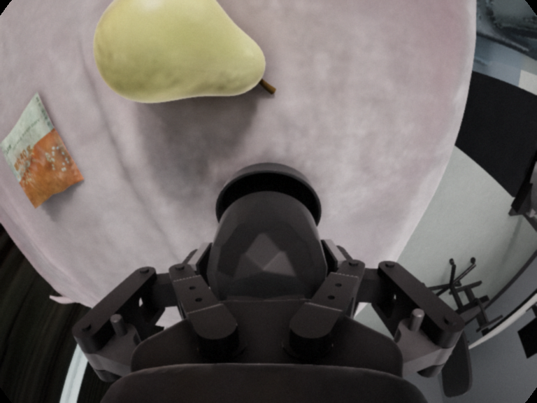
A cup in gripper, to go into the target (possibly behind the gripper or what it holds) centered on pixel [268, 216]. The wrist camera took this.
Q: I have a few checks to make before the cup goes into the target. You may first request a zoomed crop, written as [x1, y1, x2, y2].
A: [150, 110, 380, 340]
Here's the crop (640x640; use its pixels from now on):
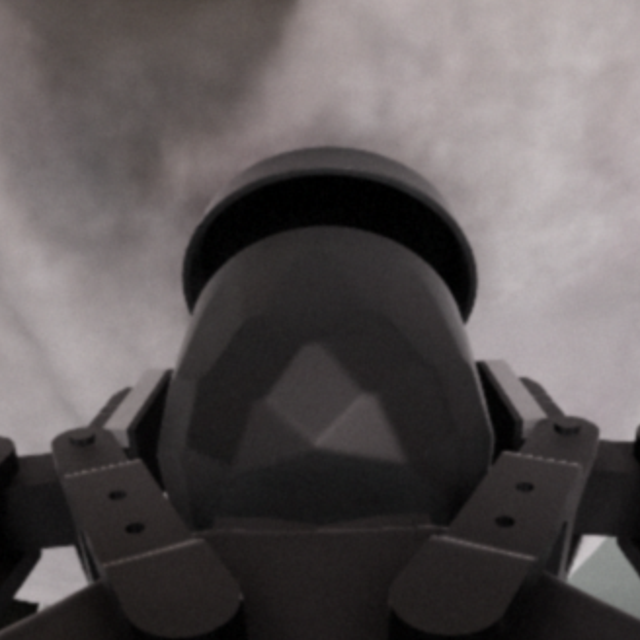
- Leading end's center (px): (326, 357)
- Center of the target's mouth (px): (329, 297)
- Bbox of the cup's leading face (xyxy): [188, 225, 463, 461]
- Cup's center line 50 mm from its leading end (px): (326, 483)
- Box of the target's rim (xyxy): [189, 176, 468, 388]
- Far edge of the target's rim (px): (325, 388)
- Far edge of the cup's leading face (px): (323, 461)
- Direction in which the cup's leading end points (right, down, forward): [0.00, -0.38, 0.92]
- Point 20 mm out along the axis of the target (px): (327, 349)
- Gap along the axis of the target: 14.4 mm
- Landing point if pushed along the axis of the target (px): (327, 320)
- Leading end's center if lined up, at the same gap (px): (327, 333)

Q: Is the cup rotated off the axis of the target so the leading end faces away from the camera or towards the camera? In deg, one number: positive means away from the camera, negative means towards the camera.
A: 15.3

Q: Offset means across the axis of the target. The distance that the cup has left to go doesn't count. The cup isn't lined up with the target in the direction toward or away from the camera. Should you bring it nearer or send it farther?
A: Nearer

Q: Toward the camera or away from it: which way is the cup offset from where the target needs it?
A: Away
